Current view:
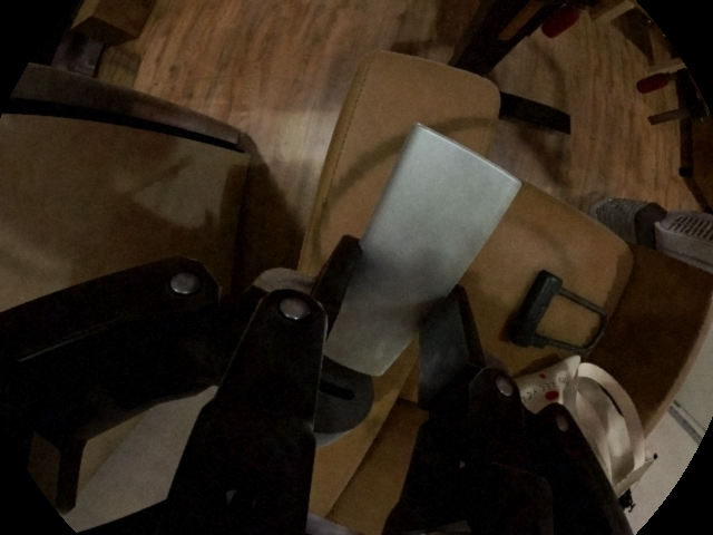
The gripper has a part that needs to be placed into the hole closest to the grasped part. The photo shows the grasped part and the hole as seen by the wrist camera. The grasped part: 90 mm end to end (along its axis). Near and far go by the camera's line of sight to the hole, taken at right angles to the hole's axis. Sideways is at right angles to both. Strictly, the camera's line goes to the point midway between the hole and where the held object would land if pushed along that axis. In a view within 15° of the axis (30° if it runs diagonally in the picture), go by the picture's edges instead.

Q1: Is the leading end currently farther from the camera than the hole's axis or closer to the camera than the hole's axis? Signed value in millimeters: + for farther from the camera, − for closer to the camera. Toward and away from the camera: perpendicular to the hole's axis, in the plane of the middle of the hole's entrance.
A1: +2
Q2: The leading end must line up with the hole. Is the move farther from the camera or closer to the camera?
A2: closer
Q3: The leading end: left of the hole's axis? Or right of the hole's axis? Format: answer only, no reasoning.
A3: right
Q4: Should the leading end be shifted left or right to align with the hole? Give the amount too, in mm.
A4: 2 mm left
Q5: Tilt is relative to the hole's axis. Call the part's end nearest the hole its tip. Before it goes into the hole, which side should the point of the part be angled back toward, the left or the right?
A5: It should be angled back toward the left.
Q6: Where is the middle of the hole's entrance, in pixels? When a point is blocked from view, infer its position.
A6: (325, 382)
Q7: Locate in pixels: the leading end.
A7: (349, 358)
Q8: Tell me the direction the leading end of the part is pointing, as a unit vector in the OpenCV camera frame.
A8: [-0.35, 0.75, 0.56]
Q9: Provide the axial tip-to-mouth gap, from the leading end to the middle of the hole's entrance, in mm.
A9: 25
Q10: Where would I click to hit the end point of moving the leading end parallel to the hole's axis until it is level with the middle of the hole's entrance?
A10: (330, 382)
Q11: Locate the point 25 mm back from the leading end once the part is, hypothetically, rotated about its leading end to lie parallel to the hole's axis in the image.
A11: (373, 324)
